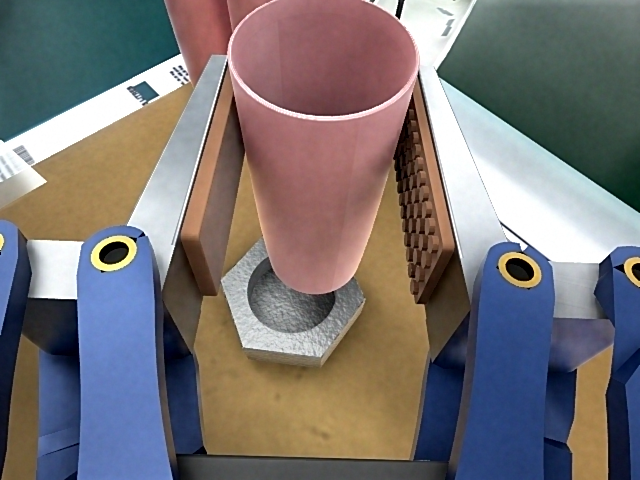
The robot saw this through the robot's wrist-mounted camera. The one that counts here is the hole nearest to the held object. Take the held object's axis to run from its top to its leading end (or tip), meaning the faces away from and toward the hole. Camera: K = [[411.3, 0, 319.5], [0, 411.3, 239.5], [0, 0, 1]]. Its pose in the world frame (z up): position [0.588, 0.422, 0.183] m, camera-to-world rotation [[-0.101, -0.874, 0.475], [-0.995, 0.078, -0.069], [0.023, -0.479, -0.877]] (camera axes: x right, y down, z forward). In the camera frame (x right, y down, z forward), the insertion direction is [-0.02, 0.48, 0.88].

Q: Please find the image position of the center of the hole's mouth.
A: (292, 289)

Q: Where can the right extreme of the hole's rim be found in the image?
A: (336, 287)

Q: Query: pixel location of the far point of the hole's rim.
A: (291, 249)

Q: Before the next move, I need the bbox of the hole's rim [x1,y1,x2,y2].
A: [247, 249, 336, 333]

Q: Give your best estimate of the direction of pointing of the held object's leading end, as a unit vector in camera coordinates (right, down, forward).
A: [-0.03, 0.47, 0.88]

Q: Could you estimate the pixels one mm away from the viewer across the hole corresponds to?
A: 2.2

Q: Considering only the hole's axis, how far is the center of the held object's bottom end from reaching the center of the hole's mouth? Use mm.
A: 17.0 mm

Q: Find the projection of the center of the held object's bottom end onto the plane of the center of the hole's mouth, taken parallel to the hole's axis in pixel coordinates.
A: (314, 270)

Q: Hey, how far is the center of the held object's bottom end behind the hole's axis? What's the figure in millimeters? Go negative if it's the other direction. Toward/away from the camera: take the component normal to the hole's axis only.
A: 8.5

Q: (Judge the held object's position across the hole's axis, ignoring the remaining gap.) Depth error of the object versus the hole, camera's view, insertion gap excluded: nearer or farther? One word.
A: farther

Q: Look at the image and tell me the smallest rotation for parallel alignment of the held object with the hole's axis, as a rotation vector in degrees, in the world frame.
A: [0, 1, 0]

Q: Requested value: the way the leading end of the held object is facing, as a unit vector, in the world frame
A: [0.01, 0.01, -1.00]

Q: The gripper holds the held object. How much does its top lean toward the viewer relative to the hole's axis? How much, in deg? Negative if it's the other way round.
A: 1

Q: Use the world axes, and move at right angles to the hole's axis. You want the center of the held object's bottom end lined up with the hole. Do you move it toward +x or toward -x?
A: -x

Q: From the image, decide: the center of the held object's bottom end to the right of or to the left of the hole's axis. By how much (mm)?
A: 9.8 mm right

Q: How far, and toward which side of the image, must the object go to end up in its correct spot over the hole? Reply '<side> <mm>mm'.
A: left 9.8mm

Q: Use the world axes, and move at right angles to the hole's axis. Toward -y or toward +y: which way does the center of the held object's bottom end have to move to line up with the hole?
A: +y
